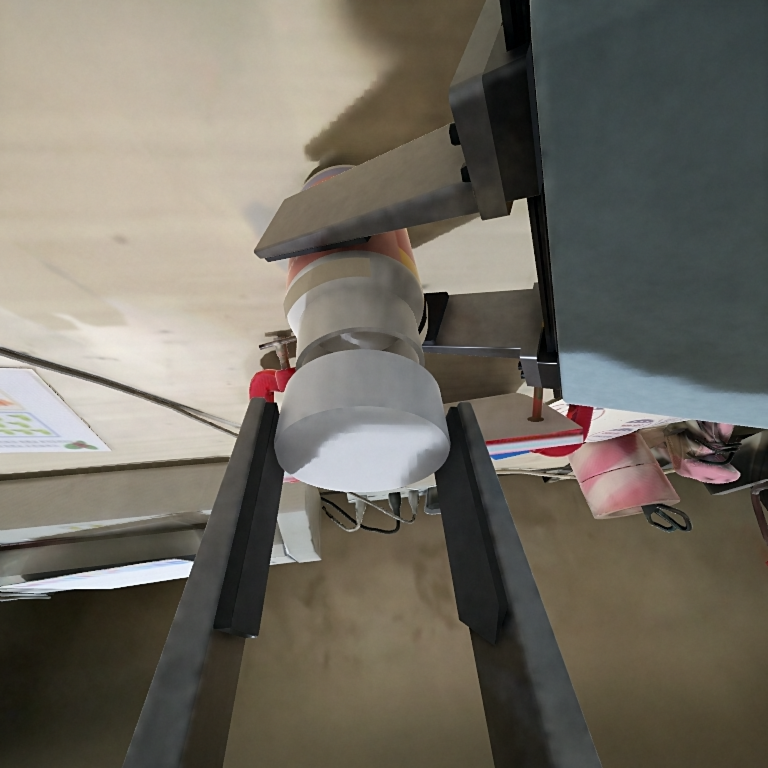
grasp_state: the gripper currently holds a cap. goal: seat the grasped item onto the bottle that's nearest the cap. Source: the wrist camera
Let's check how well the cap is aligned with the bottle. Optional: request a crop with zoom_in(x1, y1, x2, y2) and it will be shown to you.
zoom_in(250, 310, 490, 550)
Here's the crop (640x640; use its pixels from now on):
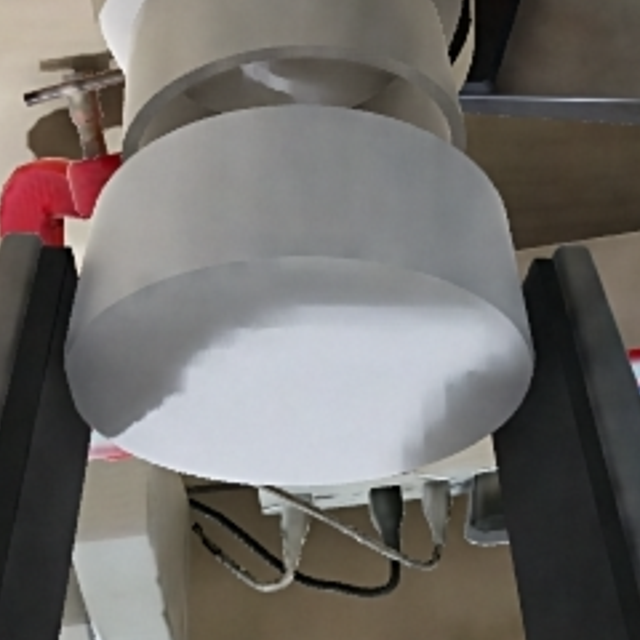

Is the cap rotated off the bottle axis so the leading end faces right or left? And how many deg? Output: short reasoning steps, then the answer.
Leading end at [302, 256]
10 mm back along its center line: [302, 323]
If it were straight, that would be at [309, 327]
The difference has a component of 6.4 px left
At about 8.32 px/mm, that's 6.4 / 8.32 = 0.8 mm
Its back end leans asin(0.8 / 10) = 5° that way, so its leading end points right
Answer: Right, 5°

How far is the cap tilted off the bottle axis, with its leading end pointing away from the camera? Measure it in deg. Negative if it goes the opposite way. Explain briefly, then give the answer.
If it were straight, the cap would be seen about 60° from end-on
It's seen about 53° from end-on
Its back end leans 60 - 53 = 7° closer to the camera, so its leading end points farther from the camera
Answer: +7
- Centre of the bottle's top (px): [297, 166]
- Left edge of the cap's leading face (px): [96, 264]
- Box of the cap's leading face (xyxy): [90, 105, 507, 360]
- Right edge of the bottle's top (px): [467, 150]
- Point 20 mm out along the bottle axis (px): [310, 297]
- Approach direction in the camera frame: [-0.12, -0.82, 0.55]
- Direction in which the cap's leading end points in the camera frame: [-0.04, -0.75, 0.66]
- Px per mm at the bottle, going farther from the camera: 4.3
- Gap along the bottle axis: 13.9 mm
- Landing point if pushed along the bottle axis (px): [294, 168]
